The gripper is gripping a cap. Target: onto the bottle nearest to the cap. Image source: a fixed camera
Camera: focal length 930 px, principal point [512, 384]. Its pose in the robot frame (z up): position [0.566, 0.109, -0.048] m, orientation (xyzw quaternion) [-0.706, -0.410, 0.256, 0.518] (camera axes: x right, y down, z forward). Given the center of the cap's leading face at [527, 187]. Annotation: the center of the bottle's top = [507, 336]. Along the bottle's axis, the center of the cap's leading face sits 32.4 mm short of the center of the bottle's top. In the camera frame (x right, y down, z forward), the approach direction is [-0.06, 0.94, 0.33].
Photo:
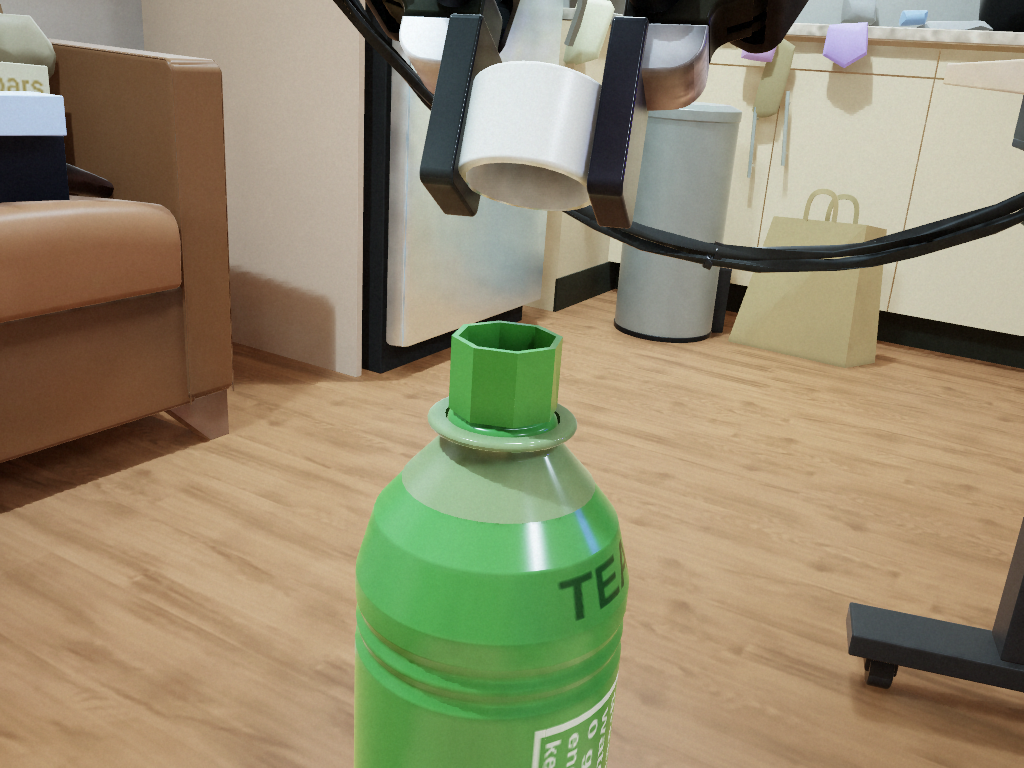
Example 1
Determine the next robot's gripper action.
Swing the cap's top 6 degrees to the left and 27 degrees nearer to the camera, pivoting on its leading end. Move the cap 2.1 mm to the left. Then slide it straight on.

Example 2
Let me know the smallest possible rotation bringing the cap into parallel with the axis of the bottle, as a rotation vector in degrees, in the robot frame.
[19, 19, 0]

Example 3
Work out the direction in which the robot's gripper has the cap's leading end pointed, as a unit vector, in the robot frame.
[0.32, -0.33, -0.89]

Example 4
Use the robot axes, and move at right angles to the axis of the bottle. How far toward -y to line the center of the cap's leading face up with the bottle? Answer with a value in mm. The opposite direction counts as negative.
1.7
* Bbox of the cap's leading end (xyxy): [456, 158, 599, 212]
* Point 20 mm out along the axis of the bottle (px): [513, 245]
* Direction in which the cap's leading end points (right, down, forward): [-0.16, 0.98, -0.12]
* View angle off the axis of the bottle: 74 degrees
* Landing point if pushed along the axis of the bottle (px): [517, 336]
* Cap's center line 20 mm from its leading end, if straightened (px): [534, 86]
